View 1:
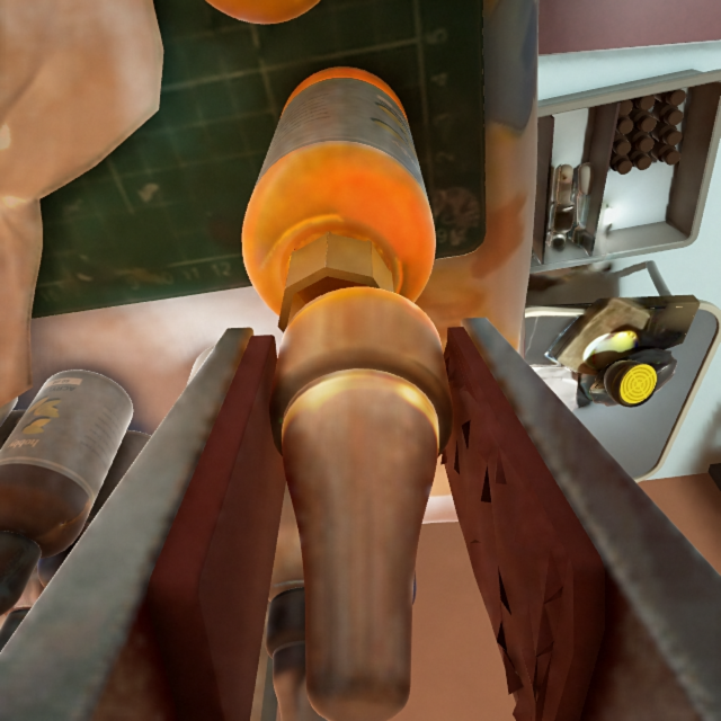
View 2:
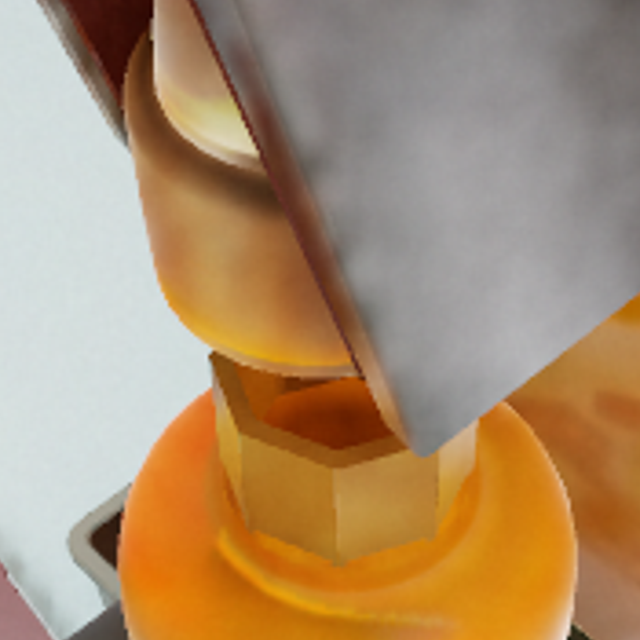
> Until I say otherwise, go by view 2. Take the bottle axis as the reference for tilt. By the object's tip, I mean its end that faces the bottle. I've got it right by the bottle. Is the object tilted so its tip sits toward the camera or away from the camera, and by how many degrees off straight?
Tip away from the camera, 3°
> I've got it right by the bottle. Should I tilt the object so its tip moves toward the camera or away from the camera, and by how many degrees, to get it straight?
Tip toward the camera, 3°
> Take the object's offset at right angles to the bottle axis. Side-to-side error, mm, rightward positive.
-0.7 mm
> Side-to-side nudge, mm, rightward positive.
0.7 mm
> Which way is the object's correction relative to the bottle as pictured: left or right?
Right
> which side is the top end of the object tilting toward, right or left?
left
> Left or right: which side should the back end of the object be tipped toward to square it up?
Right
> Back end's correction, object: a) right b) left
a
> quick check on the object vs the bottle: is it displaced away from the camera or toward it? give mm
away from the camera, 3.9 mm
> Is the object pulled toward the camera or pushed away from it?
pushed
